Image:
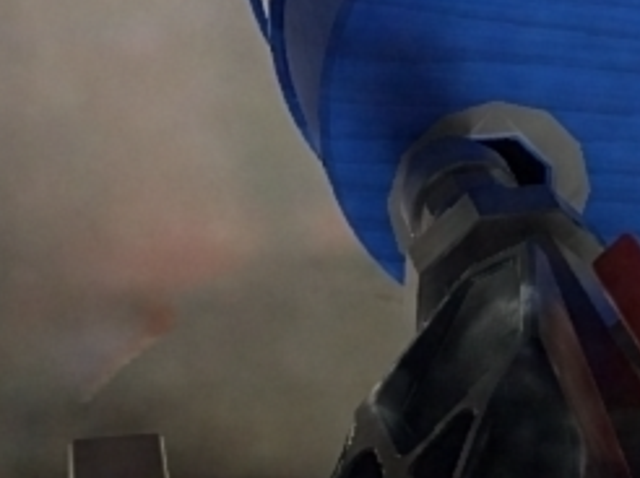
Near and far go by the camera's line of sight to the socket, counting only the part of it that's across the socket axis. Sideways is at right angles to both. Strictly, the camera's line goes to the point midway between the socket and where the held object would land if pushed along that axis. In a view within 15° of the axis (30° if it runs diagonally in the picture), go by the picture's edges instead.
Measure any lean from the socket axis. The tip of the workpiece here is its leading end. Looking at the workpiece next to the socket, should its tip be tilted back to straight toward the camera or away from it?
Its tip should be tilted back away from the camera.
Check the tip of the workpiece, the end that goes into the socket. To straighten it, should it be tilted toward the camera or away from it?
Away from it
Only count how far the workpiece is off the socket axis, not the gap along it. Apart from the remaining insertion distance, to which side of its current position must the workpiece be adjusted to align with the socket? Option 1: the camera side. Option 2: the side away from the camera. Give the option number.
2
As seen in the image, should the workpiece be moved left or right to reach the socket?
Right
